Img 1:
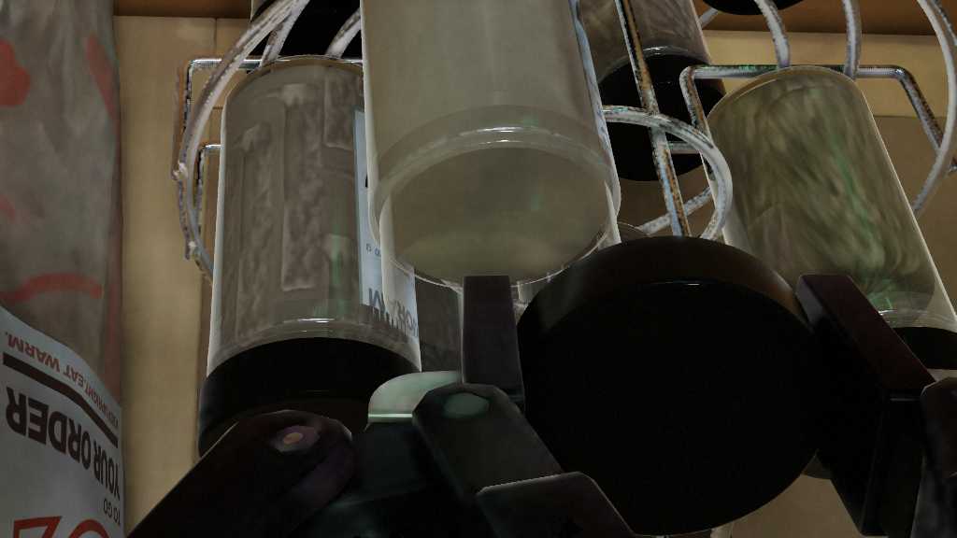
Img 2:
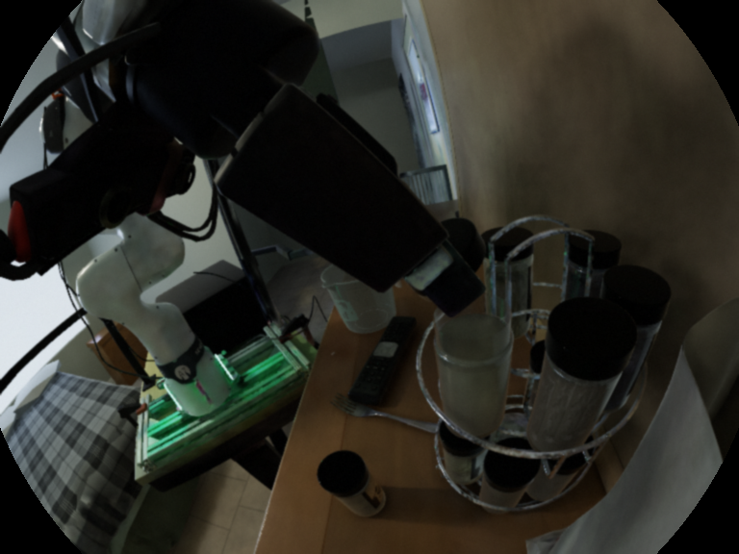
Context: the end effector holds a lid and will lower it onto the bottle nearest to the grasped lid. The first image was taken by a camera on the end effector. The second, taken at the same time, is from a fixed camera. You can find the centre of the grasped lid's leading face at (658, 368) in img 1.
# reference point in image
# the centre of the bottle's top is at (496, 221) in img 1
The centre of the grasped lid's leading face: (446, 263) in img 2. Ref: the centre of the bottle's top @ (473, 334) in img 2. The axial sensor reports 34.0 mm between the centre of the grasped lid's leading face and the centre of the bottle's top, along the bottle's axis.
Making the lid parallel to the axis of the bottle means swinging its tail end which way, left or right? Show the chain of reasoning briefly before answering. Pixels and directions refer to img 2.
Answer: Leading end at (446, 263)
10 mm back along its center line: (437, 249)
If it were straight, that would be at (443, 245)
The difference has a component of 7.0 px left
At about 1.97 px/mm, that's 7.0 / 1.97 = 3.6 mm
Its tail end leans asin(3.6 / 10) = 21° that way, so its leading end points right
Final answer: Right
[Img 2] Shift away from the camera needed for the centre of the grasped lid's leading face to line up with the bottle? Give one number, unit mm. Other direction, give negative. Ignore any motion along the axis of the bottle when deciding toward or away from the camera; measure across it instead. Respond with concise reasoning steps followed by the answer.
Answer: Img 2: leading end at (446, 263), bottle at (473, 334)
Img 1: leading end at (658, 368), bottle at (496, 221)
Let g be the gap along the axis, d the offset away from img 2's camera, and s the offset to the right in img 2
s ≈ -10.0 mm
In img 2 it looks 37.6 mm out along the axis: 0.76 g + 0.64 d + 0.03 s = 37.6
In img 1 it looks 20.8 mm across the axis (right is positive): 0.94 d - 0.35 s = 20.8
Solving: g = 34.4 mm, d = 18.4 mm
Final answer: -18.4
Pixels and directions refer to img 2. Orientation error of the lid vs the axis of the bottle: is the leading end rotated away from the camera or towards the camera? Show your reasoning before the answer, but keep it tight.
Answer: Leading end at (446, 263)
10 mm back along its center line: (437, 249)
If it were straight, that would be at (443, 245)
The difference has a component of 1.4 px towards the camera
At about 0.74 px/mm, that's 1.4 / 0.74 = 1.9 mm
Its tail end leans asin(1.9 / 10) = 11° that way, so its leading end points away from the camera
Final answer: Away
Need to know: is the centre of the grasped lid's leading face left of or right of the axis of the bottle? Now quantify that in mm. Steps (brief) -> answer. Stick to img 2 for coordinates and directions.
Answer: Leading end at (446, 263), bottle at (473, 334)
Gap along the axis ≈ 34.0 mm
Pushed straight on, it lands at (453, 316)
Its miss has a component of 18.0 px left
Scale that way ≈ 1.8 px/mm
Offset = 18.0 / 1.8 = 10.0 mm
Final answer: 10.0 mm left
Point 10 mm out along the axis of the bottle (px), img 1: (503, 269)
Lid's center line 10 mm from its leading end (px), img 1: (668, 409)
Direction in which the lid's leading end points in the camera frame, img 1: [0.00, -0.51, 0.86]
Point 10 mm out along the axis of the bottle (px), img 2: (472, 319)
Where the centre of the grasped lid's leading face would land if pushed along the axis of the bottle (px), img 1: (619, 193)
